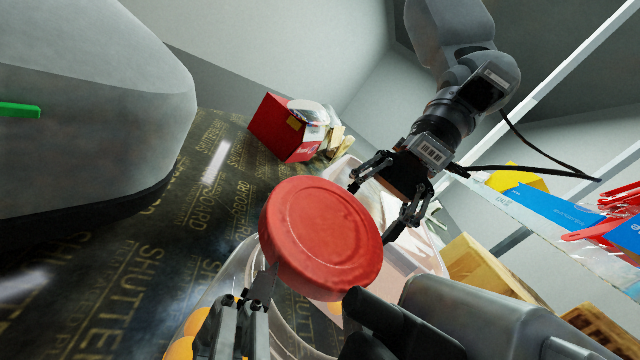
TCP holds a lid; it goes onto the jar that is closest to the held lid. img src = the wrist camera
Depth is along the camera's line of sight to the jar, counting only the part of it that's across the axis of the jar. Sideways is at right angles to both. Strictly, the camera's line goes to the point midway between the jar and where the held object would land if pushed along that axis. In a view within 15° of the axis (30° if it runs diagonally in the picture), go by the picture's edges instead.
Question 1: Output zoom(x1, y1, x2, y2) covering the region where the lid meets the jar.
zoom(120, 40, 440, 360)
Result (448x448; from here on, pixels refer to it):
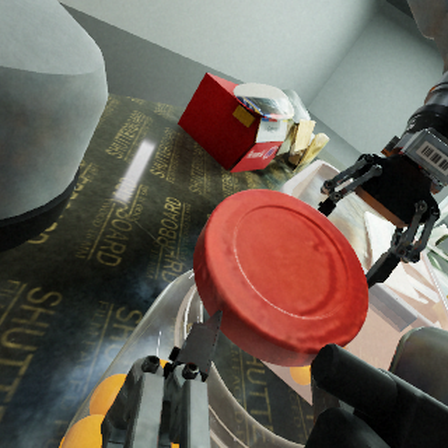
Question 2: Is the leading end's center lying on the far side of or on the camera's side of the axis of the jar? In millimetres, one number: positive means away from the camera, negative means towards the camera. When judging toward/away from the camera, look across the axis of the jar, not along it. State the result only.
11.0
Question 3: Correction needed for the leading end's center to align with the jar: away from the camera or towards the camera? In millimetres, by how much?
11.0 mm towards
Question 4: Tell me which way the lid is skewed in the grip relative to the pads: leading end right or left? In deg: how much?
1.9° left
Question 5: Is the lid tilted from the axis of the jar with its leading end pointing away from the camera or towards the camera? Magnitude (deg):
15.8° away
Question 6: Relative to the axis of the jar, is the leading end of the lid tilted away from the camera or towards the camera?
Away
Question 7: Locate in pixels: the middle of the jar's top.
(285, 333)
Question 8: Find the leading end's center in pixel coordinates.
(279, 271)
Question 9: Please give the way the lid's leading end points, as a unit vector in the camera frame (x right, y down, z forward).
[-0.46, 0.67, 0.58]
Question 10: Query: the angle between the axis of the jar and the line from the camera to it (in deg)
52.1
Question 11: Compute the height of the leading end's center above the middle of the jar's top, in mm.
25.5
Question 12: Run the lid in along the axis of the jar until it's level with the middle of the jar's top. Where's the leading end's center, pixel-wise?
(260, 292)
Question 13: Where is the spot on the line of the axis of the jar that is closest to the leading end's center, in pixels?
(307, 312)
